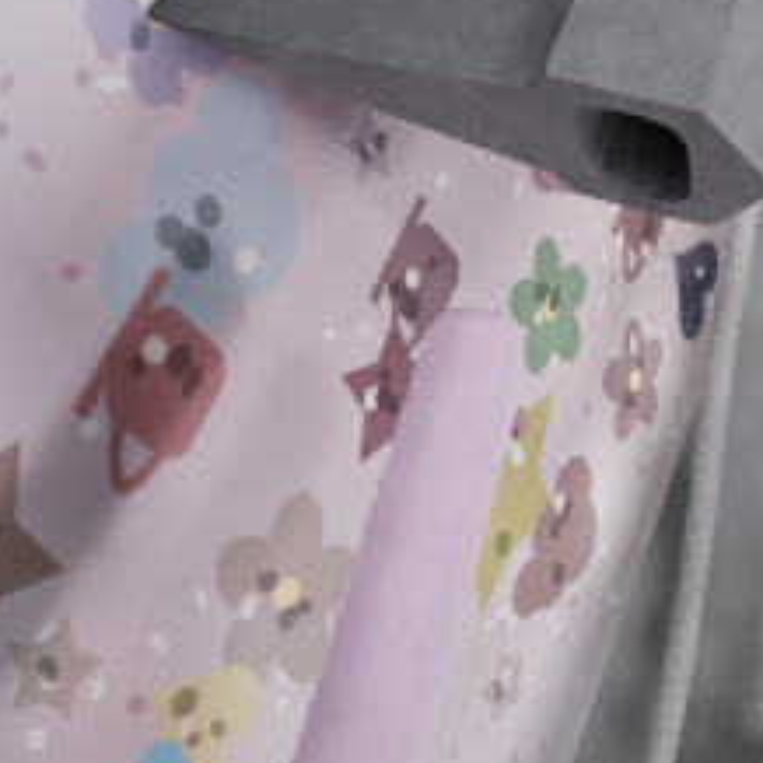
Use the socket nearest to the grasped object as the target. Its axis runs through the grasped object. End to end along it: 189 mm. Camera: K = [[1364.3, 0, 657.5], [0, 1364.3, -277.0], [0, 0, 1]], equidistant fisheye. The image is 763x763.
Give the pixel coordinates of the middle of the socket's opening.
(632, 156)
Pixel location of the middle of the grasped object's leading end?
(481, 342)
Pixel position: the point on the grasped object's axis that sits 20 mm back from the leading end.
(428, 520)
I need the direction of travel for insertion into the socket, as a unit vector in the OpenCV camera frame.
[0.29, -0.69, 0.67]
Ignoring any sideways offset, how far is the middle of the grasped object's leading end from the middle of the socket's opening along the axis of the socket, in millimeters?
24 mm
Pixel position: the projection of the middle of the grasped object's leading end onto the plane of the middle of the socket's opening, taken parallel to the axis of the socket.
(562, 133)
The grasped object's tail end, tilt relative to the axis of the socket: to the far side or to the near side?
near side
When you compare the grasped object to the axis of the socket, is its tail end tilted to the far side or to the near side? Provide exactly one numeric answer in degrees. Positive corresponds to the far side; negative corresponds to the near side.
-19
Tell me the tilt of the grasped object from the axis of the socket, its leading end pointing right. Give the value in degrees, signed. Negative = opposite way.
-4
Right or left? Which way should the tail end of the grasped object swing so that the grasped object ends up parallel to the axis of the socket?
left
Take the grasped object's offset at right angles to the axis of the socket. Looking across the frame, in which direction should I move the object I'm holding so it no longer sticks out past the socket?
To the right.
